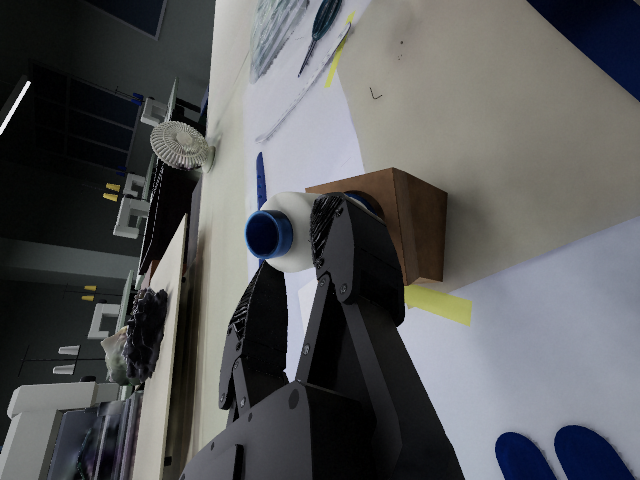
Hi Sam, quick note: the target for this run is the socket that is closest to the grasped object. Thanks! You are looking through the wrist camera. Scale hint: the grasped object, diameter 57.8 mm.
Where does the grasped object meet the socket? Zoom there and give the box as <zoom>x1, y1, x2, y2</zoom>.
<zoom>220, 130, 430, 340</zoom>
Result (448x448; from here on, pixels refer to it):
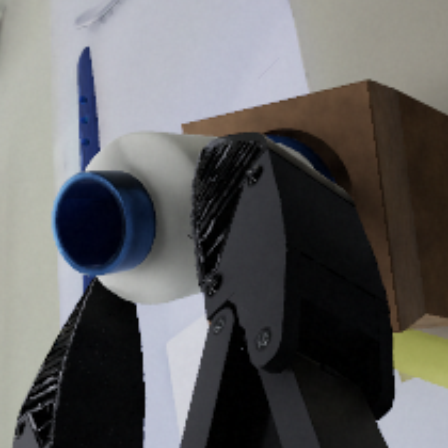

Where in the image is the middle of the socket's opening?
(282, 203)

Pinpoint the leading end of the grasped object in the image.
(274, 205)

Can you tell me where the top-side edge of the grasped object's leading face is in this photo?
(267, 136)

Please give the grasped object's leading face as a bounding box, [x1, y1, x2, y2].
[215, 135, 340, 274]

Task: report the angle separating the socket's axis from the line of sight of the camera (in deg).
26 deg

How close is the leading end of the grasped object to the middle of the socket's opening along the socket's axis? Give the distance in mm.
2.7 mm

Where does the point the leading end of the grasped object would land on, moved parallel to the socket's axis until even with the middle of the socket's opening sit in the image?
(276, 205)

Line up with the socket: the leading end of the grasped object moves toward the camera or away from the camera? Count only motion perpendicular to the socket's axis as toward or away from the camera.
toward
